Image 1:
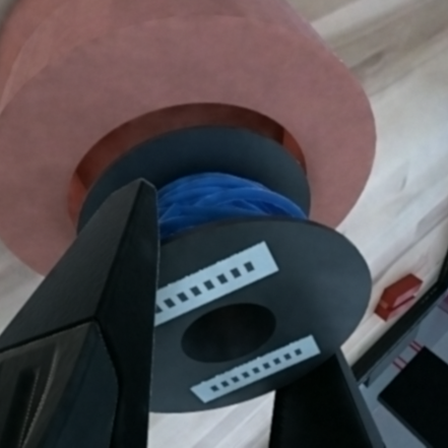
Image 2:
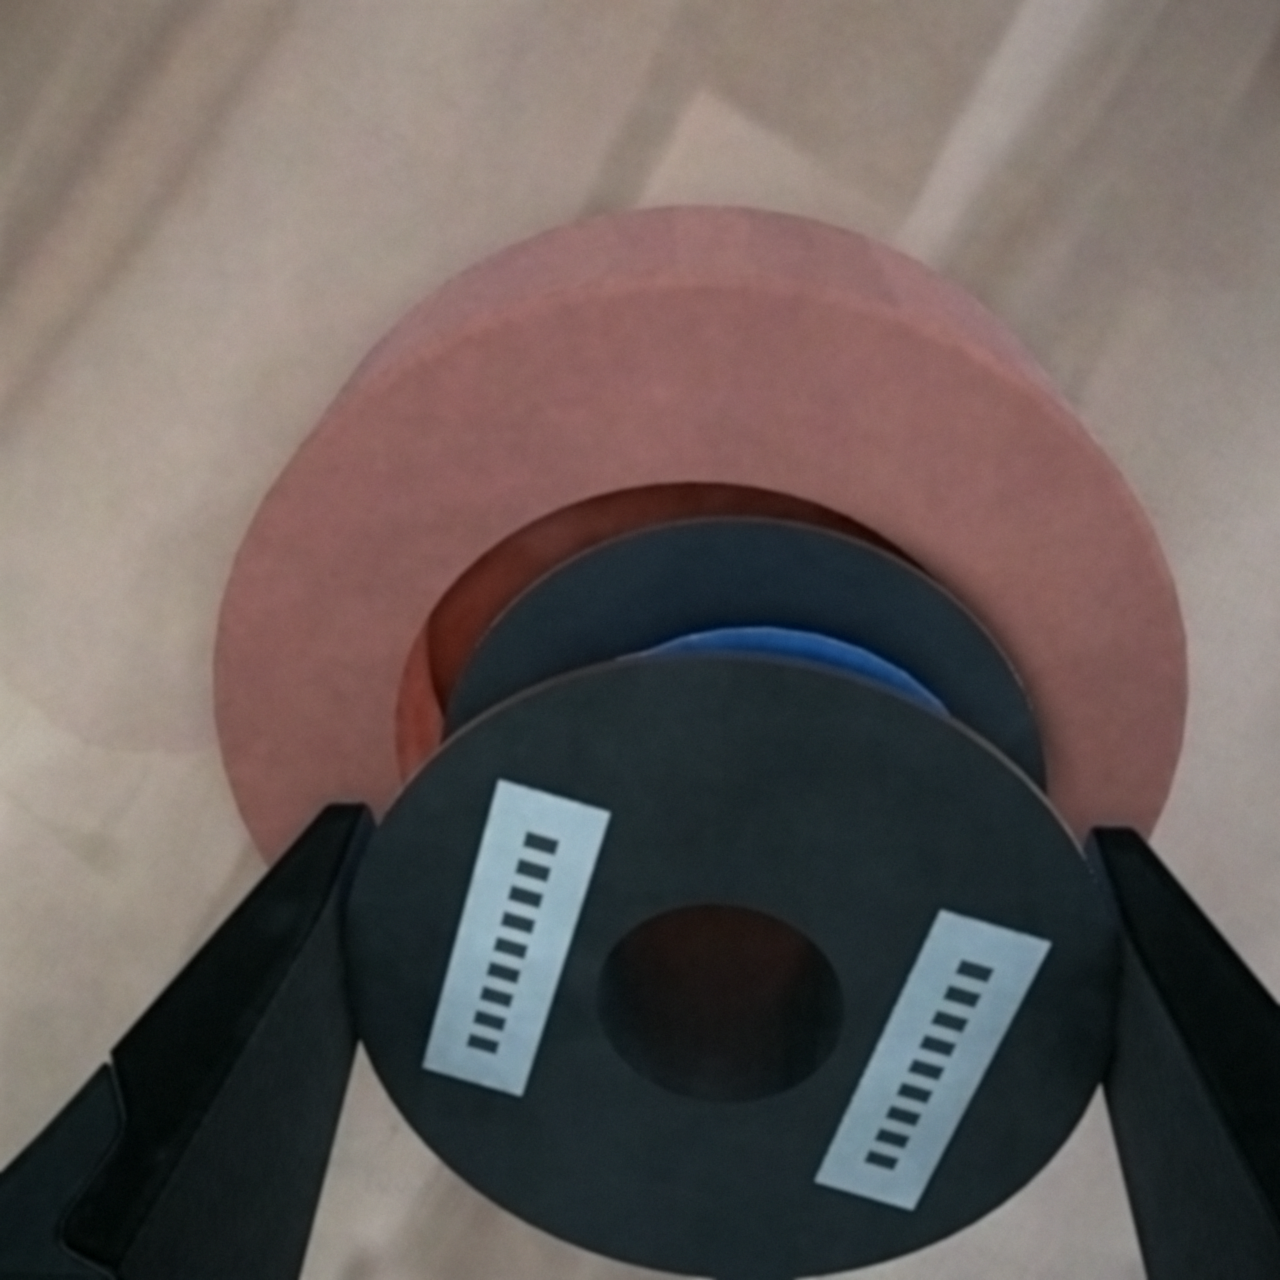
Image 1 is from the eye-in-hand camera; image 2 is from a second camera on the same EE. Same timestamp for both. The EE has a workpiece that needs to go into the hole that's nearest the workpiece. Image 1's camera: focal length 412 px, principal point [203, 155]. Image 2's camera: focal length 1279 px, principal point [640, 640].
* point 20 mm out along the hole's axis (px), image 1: [203, 256]
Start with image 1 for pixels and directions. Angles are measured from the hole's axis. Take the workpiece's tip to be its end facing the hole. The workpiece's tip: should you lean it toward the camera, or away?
toward
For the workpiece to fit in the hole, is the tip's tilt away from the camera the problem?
Yes
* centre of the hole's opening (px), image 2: [693, 758]
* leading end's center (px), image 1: [198, 226]
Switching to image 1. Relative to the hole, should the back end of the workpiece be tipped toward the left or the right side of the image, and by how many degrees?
Toward the left side, 3 degrees
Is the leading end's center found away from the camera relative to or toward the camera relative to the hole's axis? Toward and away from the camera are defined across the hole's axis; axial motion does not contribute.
away
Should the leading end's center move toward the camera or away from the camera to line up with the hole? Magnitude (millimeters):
toward, 5.5 mm
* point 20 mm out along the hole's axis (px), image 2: [693, 866]
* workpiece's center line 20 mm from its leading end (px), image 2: [727, 901]
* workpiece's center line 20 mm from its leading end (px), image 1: [213, 278]
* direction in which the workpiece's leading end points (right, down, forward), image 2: [0.11, -0.41, 0.91]
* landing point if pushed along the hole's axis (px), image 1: [195, 213]
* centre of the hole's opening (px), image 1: [191, 202]
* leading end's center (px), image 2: [734, 801]
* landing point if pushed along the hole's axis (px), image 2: [733, 775]
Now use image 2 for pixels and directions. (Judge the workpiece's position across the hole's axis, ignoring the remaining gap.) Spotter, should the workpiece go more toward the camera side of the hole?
Yes
